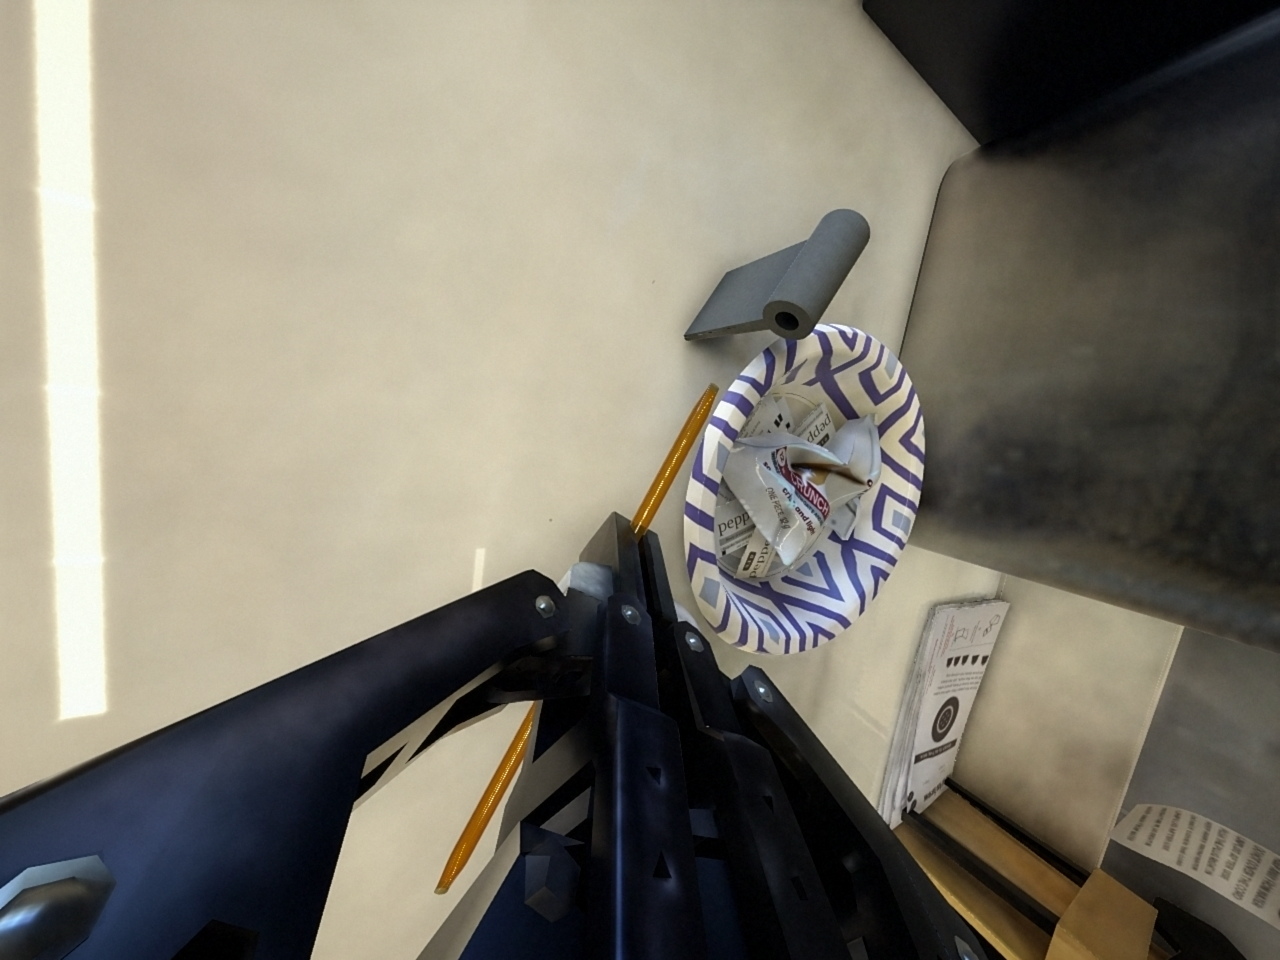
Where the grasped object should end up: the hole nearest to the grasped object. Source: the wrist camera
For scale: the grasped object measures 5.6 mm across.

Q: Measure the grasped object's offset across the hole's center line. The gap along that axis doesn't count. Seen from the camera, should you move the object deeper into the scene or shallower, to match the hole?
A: Shallower
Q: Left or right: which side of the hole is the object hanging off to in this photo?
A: left
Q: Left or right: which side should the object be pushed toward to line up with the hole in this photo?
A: right
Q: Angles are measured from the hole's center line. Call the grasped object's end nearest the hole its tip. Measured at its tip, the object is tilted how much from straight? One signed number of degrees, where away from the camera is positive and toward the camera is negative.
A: -3°
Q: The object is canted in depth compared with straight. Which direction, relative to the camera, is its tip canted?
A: Toward the camera
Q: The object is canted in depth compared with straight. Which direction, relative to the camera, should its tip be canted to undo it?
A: Away from the camera
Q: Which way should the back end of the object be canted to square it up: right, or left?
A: It should be canted left.
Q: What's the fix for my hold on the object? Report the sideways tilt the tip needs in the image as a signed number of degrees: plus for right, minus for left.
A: 4°
